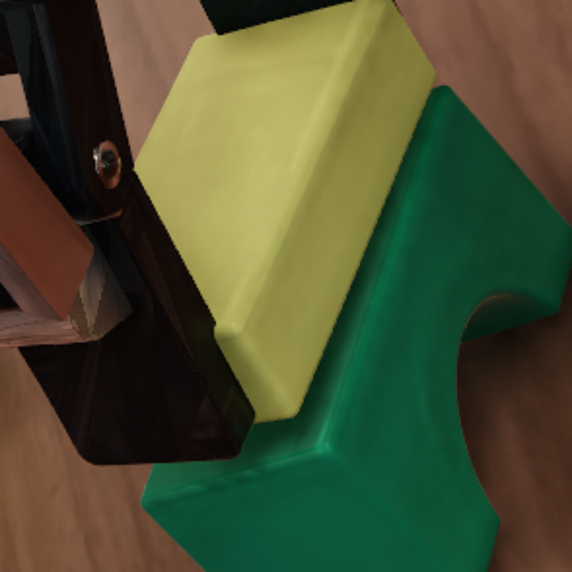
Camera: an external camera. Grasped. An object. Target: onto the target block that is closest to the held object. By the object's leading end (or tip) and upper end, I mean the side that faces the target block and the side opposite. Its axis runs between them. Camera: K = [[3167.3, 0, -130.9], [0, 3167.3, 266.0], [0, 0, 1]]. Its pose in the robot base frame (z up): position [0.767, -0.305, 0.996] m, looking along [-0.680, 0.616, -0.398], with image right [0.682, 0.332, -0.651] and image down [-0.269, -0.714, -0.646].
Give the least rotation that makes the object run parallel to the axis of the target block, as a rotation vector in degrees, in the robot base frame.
[3, -8, 0]
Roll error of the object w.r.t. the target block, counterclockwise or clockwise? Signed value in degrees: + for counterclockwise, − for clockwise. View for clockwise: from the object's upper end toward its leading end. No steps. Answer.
-1
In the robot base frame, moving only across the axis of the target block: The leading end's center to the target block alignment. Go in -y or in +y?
-y
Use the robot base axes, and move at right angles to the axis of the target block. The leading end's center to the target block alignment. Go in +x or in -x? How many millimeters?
+x, 1 mm
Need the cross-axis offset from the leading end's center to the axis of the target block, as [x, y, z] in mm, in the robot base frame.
[1.3, -2.0, 0.0]
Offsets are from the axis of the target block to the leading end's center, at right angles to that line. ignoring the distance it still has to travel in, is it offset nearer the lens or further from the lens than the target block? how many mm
further from the lens, 2 mm
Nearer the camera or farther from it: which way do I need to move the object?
Nearer the camera.
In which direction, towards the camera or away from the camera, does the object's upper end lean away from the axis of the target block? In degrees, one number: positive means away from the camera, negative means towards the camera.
-3
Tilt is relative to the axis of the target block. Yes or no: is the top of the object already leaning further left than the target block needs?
no
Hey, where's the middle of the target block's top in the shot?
(294, 287)
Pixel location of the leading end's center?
(272, 259)
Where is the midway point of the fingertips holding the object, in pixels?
(277, 277)
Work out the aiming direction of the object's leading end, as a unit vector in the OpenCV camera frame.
[0.54, 0.71, 0.45]
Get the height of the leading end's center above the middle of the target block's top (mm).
4 mm
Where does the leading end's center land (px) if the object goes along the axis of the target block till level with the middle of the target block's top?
(290, 278)
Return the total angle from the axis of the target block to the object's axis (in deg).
8 deg
